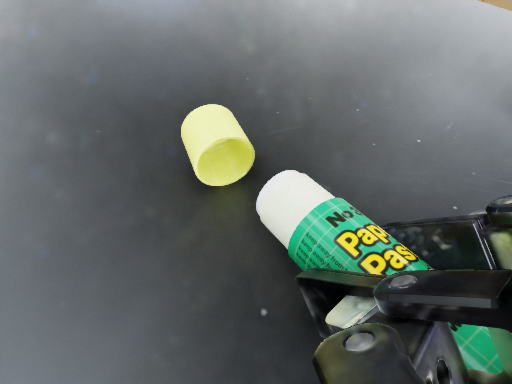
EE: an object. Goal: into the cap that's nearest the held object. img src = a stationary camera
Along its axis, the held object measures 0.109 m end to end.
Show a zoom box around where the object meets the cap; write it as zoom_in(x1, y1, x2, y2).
zoom_in(140, 100, 420, 380)
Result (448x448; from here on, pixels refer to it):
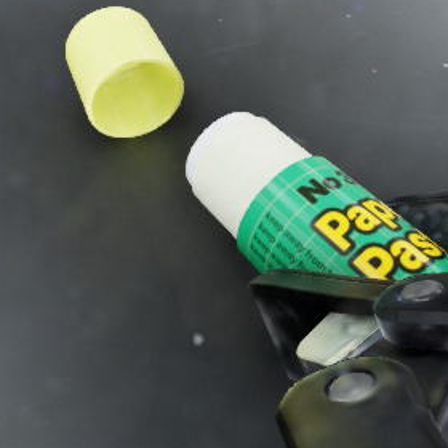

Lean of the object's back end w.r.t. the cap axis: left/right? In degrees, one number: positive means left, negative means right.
-14

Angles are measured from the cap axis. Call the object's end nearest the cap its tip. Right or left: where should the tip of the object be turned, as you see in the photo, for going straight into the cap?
right

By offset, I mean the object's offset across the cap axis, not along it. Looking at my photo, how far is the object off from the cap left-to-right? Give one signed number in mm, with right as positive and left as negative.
+14 mm

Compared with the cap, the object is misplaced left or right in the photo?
Right

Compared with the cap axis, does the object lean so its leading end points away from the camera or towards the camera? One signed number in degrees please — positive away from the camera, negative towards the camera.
0

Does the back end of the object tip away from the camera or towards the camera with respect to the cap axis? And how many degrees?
0 degrees

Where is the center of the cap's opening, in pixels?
[136, 100]

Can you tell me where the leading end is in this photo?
[222, 150]

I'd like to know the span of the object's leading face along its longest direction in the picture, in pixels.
94 px

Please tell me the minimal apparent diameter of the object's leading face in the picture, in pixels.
54 px

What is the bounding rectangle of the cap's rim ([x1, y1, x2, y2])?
[92, 62, 179, 134]

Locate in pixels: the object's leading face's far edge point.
[233, 174]

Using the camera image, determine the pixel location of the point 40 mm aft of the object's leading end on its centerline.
[333, 251]

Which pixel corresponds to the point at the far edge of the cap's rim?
[153, 127]

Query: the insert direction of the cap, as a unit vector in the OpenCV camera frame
[-0.37, -0.68, 0.63]

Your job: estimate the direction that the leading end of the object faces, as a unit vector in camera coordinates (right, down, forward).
[-0.56, -0.55, 0.62]

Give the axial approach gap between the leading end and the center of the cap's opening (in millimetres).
31 mm

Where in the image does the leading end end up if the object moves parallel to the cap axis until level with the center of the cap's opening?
[180, 80]

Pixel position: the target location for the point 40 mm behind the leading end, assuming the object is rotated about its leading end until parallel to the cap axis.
[298, 276]
